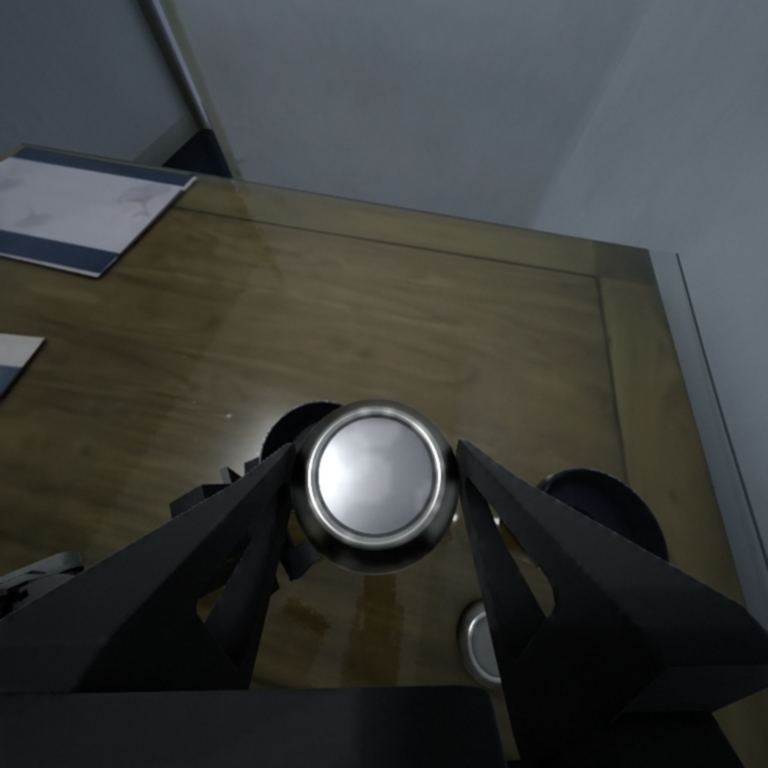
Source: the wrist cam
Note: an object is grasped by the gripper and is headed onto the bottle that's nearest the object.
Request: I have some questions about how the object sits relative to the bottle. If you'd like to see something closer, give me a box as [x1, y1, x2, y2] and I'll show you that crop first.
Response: [240, 310, 640, 710]
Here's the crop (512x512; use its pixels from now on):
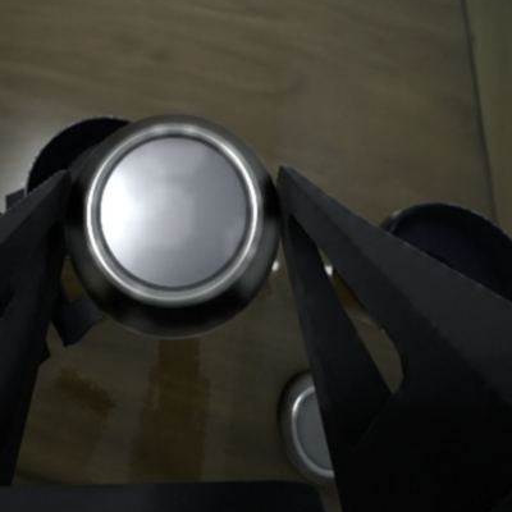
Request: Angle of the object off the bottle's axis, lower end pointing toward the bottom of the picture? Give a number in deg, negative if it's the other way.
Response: 4.5
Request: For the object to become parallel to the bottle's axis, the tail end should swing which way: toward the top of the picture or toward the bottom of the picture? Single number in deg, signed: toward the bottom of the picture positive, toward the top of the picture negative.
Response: 4.5
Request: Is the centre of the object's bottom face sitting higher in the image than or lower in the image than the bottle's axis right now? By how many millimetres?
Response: 15.8 mm lower
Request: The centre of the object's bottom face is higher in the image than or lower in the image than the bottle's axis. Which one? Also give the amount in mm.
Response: 15.8 mm lower
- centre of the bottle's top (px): (98, 183)
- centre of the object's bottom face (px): (174, 213)
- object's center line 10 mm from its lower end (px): (173, 206)
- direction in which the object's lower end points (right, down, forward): [-0.02, 0.51, 0.86]
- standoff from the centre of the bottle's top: 30.4 mm
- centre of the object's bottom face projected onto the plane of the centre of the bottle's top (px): (175, 224)
